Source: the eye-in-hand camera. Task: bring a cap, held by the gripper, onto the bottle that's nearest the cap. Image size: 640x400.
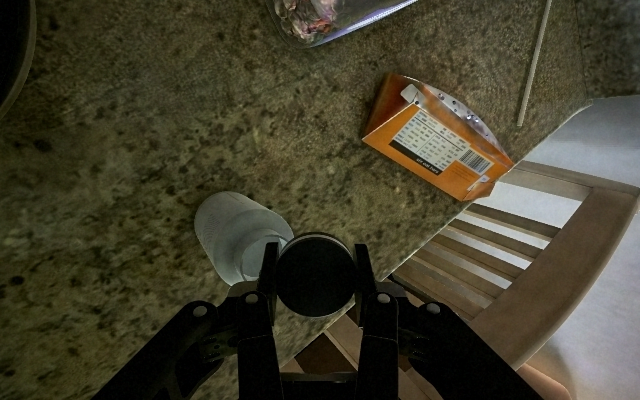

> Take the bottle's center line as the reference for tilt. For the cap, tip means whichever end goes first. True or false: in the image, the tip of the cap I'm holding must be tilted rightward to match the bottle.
False

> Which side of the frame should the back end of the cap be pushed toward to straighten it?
Right

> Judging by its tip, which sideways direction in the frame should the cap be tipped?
Left

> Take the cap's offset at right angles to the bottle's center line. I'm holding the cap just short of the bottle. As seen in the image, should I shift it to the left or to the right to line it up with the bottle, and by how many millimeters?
To the left, 17.9 mm
